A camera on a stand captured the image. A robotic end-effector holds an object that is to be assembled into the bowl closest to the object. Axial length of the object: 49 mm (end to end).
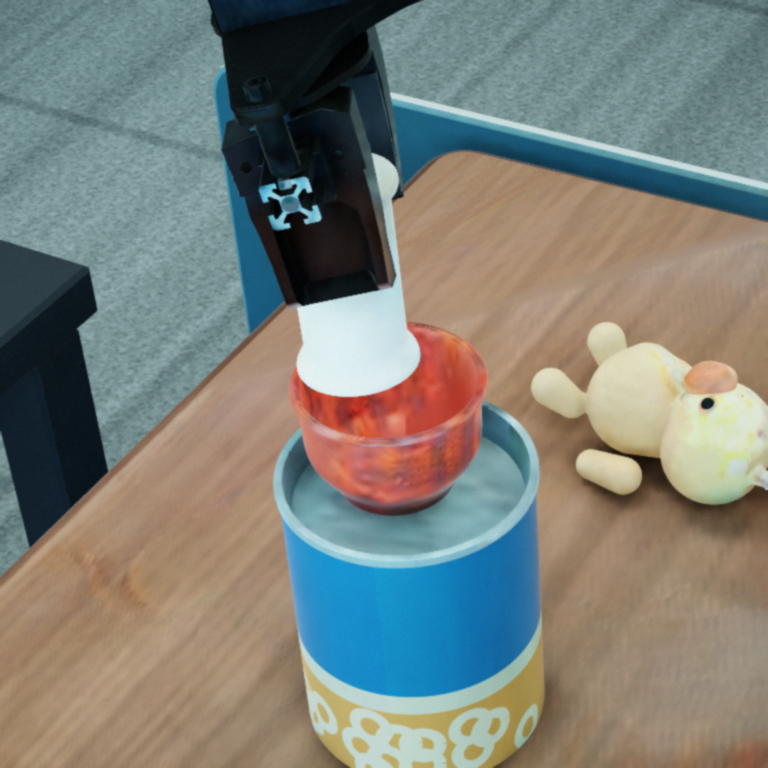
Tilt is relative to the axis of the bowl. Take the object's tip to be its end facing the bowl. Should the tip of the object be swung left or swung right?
It should be swung left.
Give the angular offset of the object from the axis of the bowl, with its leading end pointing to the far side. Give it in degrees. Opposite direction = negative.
-3.7
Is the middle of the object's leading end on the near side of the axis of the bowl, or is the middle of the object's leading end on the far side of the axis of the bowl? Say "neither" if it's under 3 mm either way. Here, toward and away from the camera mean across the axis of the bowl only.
Far side
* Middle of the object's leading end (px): (358, 361)
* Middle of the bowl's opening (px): (387, 379)
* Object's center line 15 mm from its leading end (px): (351, 308)
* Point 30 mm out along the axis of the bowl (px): (377, 275)
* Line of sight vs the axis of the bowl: 52.1°
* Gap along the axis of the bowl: 3.0 mm
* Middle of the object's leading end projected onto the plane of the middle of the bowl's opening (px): (359, 371)
